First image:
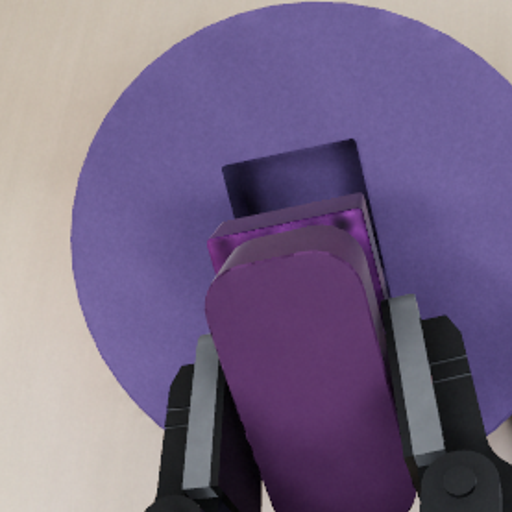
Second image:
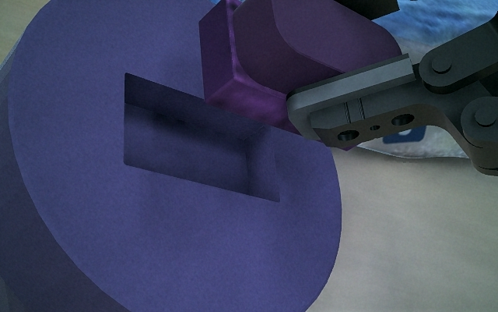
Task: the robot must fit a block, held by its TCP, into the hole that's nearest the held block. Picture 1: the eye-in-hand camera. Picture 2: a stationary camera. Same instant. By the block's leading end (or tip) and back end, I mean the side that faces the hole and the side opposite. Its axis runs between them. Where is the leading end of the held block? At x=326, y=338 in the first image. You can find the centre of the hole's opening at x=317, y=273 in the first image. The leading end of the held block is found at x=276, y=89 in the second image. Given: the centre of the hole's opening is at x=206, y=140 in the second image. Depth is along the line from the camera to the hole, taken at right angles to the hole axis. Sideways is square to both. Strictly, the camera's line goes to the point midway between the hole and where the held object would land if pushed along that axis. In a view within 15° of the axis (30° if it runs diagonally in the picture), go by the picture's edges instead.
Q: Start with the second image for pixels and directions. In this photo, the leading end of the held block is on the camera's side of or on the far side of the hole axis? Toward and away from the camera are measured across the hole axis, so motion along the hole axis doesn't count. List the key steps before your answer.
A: The second image: leading end at x=276, y=89, hole at x=206, y=140
The first image: leading end at x=326, y=338, hole at x=317, y=273
Let g be the gap along the axis, d the offset away from the second image's camera, and s the offset downward in the second image
s ≈ 0.3 mm
In the second image it looks 29.0 mm out along the axis: 0.72 g + 0.69 d = 29.0
In the first image it looks 5.9 mm across the axis (right is positive): 0.94 d - 0.33 s = 5.9
Solving: g = 34.2 mm, d = 6.4 mm
=> Far side

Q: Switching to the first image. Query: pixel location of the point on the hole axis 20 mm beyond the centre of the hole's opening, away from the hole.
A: x=309, y=299

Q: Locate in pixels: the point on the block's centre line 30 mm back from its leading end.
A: x=315, y=404

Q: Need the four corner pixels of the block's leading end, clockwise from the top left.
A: x=220, y=221, x=363, y=189, x=423, y=440, x=295, y=463

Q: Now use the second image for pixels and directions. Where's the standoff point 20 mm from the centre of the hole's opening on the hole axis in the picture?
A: x=240, y=115

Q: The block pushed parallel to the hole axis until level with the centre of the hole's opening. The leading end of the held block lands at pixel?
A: x=216, y=134

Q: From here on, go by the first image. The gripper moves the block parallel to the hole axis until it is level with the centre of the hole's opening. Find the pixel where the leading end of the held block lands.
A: x=335, y=287
